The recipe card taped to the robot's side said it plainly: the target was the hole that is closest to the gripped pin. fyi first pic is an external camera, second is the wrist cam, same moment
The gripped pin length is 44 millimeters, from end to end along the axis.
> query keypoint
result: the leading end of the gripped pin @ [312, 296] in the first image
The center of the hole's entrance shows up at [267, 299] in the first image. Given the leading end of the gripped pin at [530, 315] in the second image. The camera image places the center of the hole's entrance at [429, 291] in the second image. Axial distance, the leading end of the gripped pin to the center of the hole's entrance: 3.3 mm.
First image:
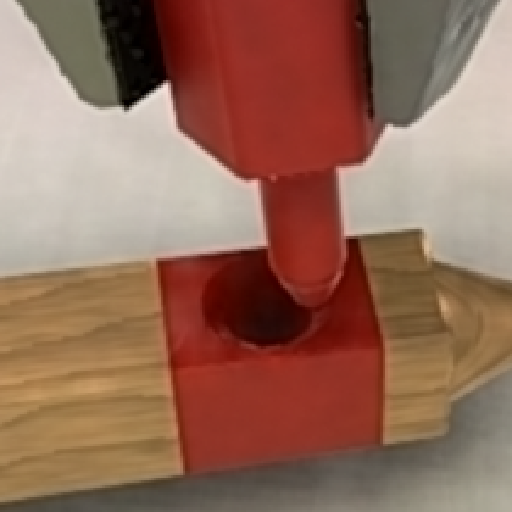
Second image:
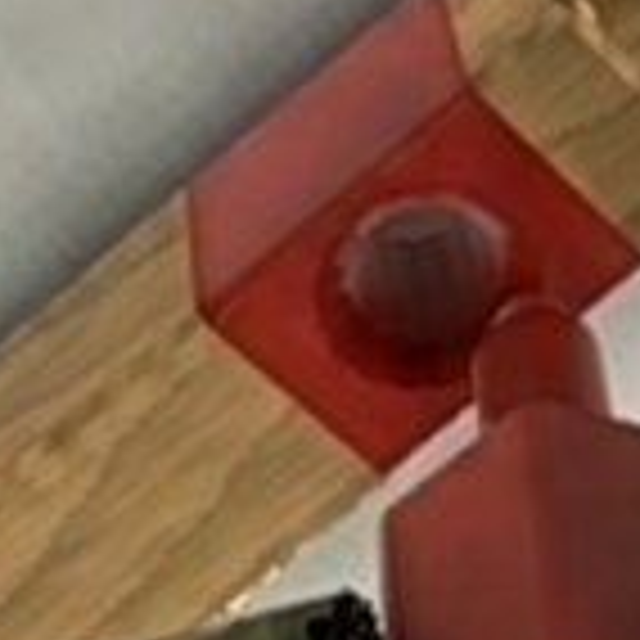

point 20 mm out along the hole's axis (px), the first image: [258, 143]
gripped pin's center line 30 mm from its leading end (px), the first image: [281, 37]
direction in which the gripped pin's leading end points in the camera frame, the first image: [-0.03, 0.69, 0.72]
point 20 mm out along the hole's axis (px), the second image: [473, 490]
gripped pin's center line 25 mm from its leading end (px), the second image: [571, 589]
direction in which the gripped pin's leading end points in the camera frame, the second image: [-0.16, -0.46, 0.87]
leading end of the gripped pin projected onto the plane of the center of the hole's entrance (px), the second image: [522, 285]
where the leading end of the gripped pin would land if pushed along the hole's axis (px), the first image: [313, 319]
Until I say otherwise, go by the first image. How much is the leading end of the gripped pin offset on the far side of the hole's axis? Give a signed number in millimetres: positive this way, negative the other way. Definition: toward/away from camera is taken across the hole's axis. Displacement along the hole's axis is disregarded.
-3.0
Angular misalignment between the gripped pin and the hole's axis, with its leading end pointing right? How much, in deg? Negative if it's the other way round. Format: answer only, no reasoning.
3
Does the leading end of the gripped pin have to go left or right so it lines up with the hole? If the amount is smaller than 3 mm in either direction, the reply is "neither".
left
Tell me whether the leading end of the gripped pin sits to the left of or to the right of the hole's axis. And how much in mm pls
right, 4.2 mm
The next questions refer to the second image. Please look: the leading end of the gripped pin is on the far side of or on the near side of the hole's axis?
far side
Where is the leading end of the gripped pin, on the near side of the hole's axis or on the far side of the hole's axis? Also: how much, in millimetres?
far side, 1.1 mm
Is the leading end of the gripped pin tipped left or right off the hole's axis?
right
